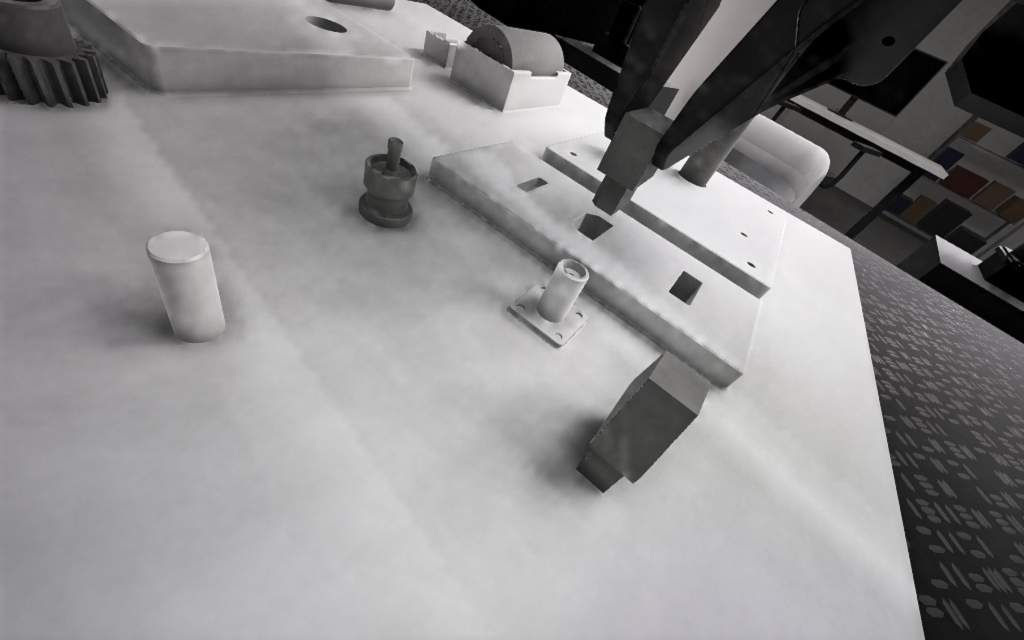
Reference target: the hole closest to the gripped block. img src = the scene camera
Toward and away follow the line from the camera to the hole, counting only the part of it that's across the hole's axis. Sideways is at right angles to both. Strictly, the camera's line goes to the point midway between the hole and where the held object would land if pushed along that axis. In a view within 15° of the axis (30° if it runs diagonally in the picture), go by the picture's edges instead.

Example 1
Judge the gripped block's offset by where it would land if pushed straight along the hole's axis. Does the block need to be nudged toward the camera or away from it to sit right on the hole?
Away from it
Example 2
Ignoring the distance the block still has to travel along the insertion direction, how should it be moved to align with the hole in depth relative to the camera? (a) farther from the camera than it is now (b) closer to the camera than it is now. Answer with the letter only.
a
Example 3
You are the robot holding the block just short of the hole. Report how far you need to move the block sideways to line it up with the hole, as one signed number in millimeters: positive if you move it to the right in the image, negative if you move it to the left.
-1.6 mm
